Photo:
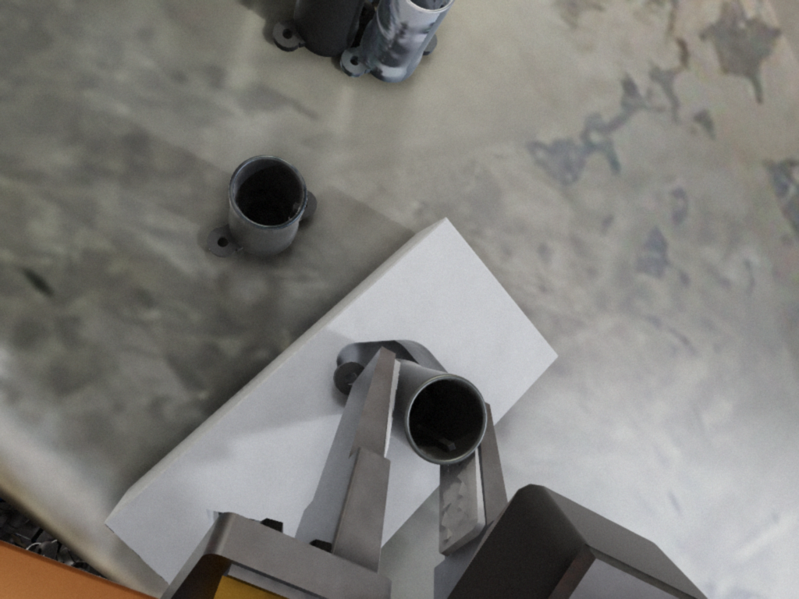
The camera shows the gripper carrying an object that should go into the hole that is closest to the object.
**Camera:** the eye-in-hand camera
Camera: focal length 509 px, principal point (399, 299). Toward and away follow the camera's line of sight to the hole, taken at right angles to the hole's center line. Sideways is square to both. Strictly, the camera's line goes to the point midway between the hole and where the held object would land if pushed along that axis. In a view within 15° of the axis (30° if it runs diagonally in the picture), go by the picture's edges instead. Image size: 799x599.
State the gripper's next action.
Move the object 5.7 mm up in the image. Then push it straight in.
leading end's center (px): (394, 395)
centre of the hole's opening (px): (401, 379)
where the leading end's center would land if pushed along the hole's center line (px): (393, 395)
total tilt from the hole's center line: 0°
